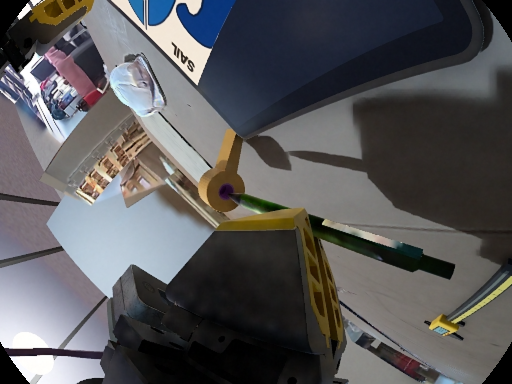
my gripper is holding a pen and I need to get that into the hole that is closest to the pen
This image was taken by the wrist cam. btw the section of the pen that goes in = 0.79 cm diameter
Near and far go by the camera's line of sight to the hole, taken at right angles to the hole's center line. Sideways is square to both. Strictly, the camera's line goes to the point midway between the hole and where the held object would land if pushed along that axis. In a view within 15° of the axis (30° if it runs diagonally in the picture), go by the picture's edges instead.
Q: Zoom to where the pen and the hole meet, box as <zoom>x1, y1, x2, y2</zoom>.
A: <zoom>190, 140, 290, 240</zoom>
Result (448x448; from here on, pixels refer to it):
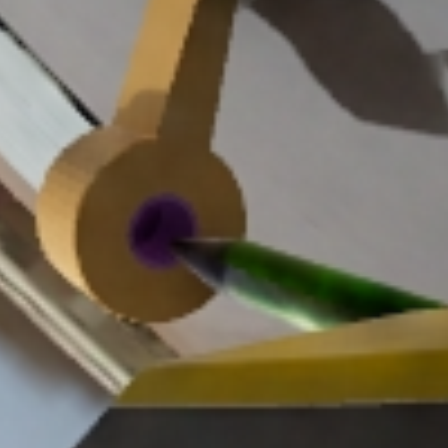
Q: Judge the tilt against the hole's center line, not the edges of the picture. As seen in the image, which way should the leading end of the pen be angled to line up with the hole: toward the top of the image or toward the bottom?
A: top
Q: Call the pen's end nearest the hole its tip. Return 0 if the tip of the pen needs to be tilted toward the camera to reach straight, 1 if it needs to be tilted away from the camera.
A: 1
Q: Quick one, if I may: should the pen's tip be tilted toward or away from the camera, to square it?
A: Away
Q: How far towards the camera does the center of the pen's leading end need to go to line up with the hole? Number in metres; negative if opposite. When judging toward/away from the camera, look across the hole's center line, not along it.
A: -0.0022
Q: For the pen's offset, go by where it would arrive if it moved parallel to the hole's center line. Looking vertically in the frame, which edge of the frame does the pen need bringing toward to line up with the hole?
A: The top edge
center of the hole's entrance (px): [164, 232]
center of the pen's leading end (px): [173, 245]
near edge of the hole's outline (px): [137, 219]
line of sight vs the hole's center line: 27 degrees
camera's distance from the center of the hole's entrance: 16.9 cm
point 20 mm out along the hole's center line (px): [213, 256]
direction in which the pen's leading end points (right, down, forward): [-0.61, -0.17, 0.77]
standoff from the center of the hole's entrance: 0.0099 m
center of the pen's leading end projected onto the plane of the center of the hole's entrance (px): [151, 233]
